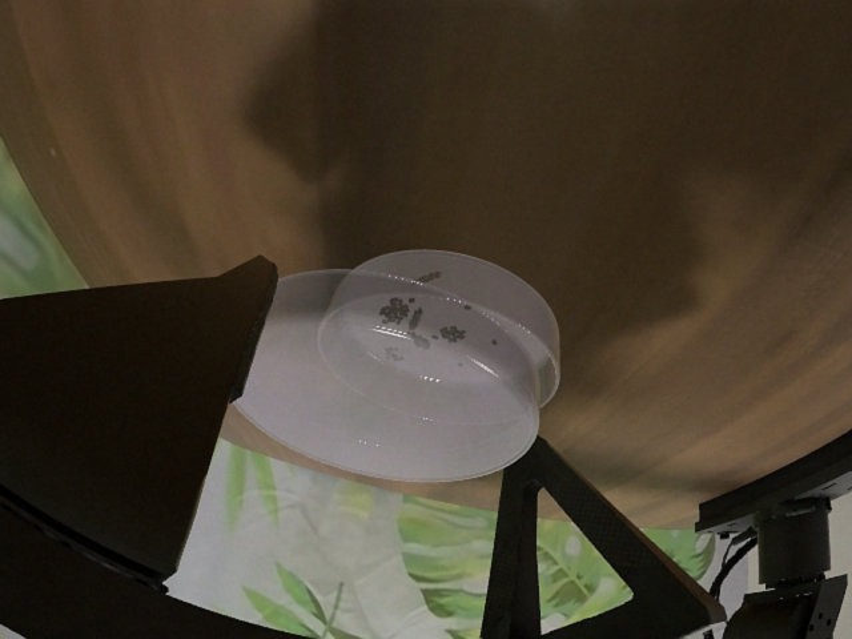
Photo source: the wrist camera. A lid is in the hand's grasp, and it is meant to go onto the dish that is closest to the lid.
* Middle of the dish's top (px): [434, 374]
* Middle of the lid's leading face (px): [379, 385]
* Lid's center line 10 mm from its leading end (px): [372, 415]
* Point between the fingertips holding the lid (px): [412, 382]
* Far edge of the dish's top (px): [419, 418]
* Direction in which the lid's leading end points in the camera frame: [0.14, -0.75, 0.65]
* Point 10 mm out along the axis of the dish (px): [429, 399]
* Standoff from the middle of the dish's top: 0.0195 m
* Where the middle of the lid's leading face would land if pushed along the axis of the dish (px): [395, 331]
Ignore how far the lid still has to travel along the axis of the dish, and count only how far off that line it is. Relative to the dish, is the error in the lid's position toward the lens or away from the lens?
Toward the lens
